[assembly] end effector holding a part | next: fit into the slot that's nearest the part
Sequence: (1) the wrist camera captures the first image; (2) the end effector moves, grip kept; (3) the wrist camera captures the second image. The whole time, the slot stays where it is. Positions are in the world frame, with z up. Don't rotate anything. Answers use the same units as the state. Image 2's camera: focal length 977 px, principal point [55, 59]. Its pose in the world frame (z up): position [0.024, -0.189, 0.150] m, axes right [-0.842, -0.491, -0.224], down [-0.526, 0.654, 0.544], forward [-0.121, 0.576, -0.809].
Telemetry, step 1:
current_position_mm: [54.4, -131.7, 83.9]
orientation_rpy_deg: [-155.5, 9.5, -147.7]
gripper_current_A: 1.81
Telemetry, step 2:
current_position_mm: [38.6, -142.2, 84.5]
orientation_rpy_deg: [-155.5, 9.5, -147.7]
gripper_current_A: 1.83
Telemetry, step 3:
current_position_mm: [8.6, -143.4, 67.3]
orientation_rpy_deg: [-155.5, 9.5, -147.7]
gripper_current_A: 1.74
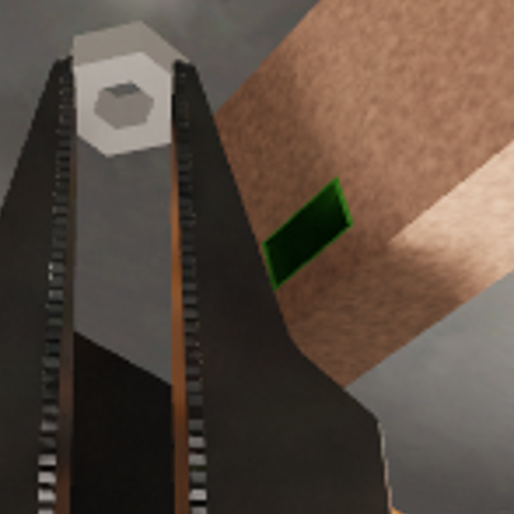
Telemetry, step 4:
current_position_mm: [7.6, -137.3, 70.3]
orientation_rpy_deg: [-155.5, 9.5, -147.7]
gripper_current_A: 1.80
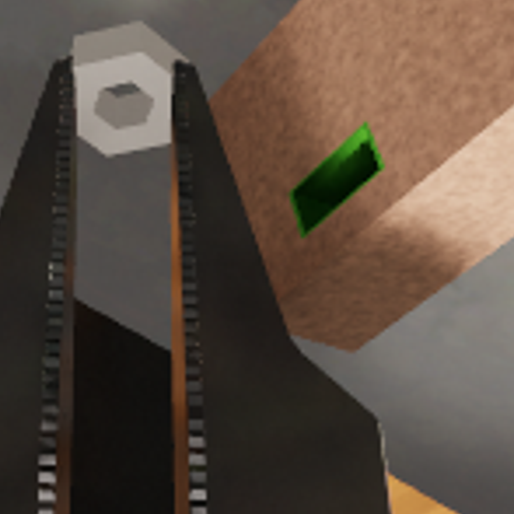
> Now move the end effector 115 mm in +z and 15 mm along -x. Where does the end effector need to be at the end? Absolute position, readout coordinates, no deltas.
[-7.4, -137.3, 185.3]
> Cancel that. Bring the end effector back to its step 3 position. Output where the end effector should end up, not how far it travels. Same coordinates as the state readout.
[8.6, -143.4, 67.3]
